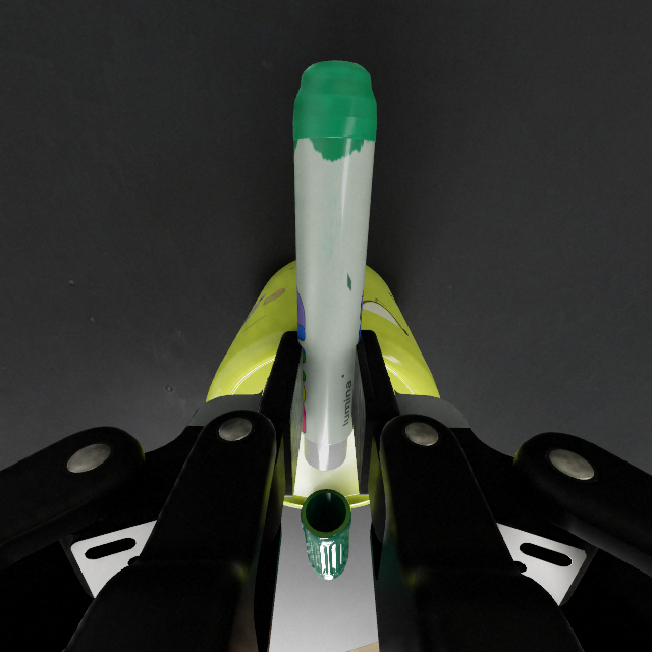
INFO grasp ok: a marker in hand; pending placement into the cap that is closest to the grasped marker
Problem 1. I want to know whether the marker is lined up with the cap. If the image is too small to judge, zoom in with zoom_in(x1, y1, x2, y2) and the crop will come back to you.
zoom_in(150, 290, 470, 610)
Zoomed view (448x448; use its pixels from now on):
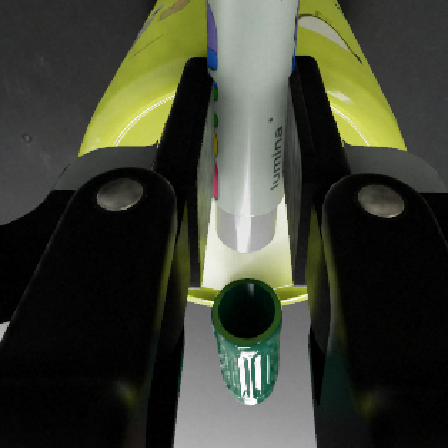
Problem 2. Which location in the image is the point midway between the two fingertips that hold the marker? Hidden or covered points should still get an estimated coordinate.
[250, 100]
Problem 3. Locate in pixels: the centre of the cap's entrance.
[246, 309]
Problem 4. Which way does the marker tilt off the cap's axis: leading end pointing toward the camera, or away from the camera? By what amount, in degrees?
0 degrees
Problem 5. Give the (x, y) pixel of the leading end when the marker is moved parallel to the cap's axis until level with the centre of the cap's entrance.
[248, 315]
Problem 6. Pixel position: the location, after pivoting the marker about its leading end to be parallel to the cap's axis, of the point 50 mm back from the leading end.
[233, 60]
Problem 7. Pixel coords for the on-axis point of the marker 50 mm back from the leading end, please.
[250, 59]
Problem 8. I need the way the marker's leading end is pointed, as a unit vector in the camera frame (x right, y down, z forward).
[-0.02, 0.90, 0.43]
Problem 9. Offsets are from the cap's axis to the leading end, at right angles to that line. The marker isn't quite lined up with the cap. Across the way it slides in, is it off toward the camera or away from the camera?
toward
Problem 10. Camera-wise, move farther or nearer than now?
Farther
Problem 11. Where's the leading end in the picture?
[244, 250]
